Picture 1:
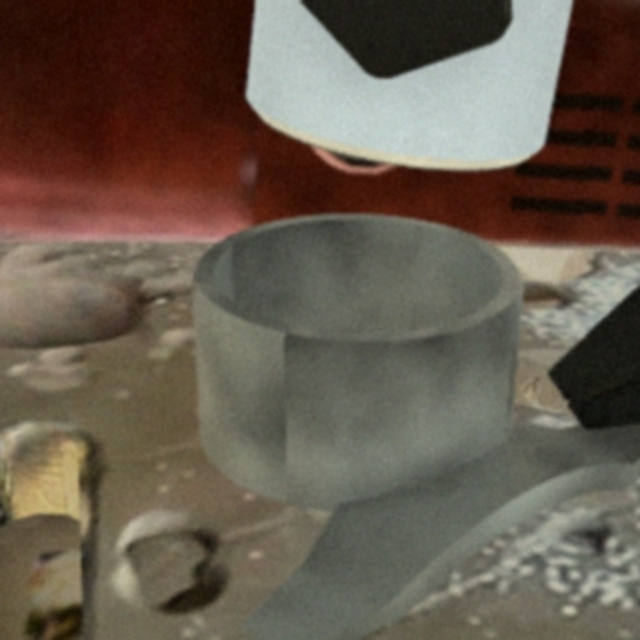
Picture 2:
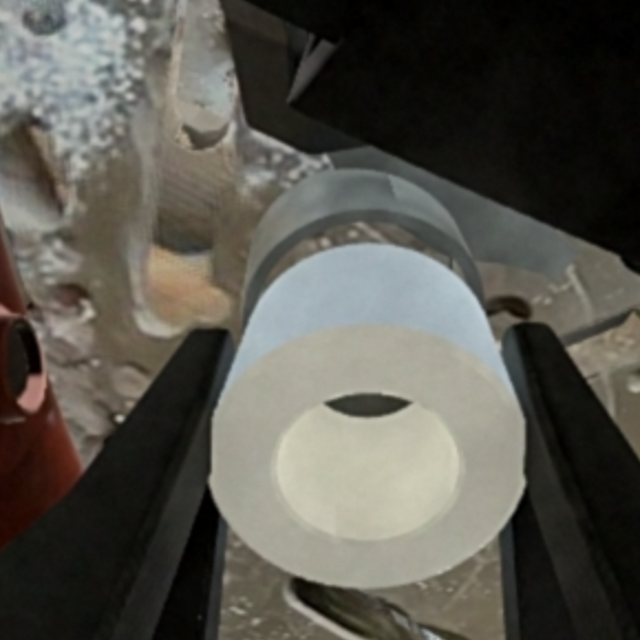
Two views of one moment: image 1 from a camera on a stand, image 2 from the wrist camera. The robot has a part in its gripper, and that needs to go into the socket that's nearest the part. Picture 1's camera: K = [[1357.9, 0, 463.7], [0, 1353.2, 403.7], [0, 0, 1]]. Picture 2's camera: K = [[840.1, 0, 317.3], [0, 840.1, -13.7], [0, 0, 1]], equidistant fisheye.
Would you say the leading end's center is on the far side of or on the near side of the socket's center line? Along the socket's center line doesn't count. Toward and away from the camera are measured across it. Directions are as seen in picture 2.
near side

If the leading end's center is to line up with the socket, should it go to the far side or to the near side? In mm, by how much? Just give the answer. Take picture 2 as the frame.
3.8 mm to the far side

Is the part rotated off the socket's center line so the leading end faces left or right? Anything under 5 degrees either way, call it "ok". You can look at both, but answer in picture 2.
ok

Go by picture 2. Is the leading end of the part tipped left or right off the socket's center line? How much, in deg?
3 degrees right

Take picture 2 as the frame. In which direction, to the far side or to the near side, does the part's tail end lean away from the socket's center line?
near side

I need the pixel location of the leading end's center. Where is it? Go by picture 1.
[395, 129]

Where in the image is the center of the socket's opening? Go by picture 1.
[359, 270]

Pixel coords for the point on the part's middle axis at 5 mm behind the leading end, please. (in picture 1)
[401, 86]

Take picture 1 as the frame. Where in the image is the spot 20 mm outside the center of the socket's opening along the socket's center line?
[362, 110]

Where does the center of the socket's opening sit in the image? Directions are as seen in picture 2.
[364, 321]

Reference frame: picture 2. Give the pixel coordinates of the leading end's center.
[367, 355]

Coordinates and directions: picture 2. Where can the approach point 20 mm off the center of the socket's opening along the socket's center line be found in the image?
[375, 385]

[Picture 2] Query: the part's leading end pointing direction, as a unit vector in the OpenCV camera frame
[0.06, 0.02, 1.00]

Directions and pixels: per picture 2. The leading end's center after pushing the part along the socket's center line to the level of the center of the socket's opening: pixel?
[359, 301]

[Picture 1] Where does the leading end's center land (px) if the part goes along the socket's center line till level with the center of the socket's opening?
[391, 270]
